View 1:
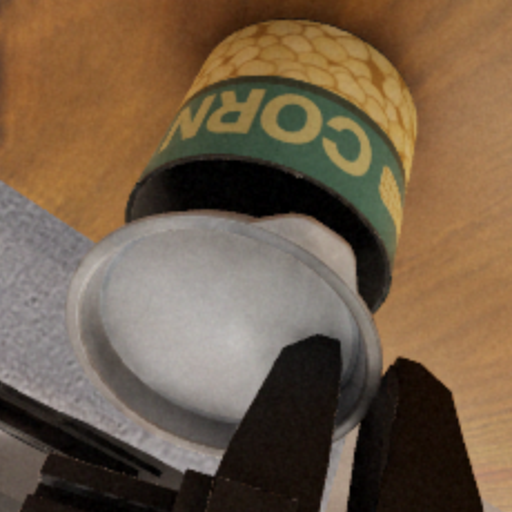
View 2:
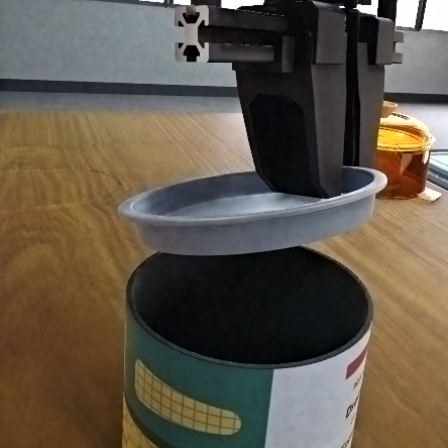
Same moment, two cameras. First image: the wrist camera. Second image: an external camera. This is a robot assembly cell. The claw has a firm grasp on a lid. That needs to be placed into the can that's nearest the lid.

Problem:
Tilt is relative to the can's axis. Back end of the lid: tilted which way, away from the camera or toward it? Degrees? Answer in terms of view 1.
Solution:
Toward the camera, 15°
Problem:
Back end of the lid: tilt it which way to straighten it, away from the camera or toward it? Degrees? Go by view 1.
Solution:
Away from the camera, 15°
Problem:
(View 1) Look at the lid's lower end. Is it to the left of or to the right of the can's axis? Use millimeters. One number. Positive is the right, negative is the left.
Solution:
-0.3
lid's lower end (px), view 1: (228, 325)
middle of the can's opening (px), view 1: (254, 257)
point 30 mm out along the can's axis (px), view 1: (214, 368)
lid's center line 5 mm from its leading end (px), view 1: (222, 341)
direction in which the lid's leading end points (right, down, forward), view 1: [0.19, -0.50, 0.84]
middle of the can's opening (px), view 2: (251, 287)
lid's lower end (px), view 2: (256, 219)
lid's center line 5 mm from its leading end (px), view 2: (254, 200)
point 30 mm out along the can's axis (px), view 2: (262, 181)
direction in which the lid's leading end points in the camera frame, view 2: [0.11, 0.99, 0.11]
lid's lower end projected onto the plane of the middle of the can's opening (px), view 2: (250, 287)
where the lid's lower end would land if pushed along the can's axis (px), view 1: (252, 256)
